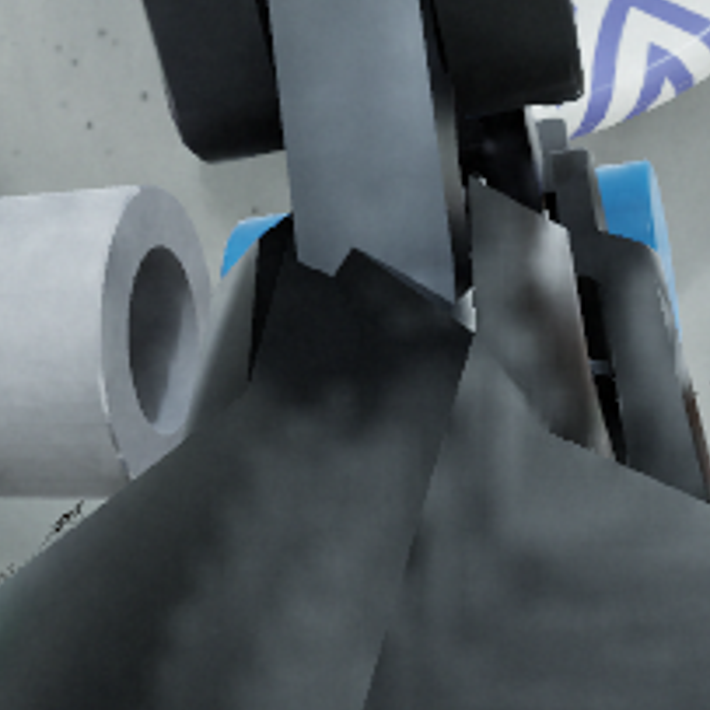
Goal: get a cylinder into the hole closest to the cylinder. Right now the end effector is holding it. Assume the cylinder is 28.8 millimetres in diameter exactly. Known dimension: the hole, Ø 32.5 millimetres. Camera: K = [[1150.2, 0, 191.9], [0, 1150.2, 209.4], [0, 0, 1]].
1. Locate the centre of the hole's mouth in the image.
(165,339)
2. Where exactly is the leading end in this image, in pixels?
(257,309)
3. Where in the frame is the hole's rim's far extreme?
(198,336)
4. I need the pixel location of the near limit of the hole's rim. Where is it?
(127,341)
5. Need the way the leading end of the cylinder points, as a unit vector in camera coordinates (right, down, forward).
[-0.90, 0.14, 0.42]
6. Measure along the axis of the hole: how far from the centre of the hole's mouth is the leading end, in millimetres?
20.6 mm
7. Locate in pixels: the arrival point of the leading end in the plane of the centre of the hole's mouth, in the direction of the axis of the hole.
(137,315)
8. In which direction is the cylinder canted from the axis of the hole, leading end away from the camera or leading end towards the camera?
Away
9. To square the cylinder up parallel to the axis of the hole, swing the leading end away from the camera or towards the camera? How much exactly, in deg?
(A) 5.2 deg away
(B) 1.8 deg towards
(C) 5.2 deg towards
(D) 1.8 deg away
C
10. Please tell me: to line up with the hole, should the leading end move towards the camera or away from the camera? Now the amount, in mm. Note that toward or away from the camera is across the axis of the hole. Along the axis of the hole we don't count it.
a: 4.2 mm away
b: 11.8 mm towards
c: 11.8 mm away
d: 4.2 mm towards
c
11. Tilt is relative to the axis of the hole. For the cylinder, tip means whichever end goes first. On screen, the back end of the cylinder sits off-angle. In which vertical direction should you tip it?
Down
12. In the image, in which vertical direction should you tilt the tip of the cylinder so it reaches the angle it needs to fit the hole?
Up
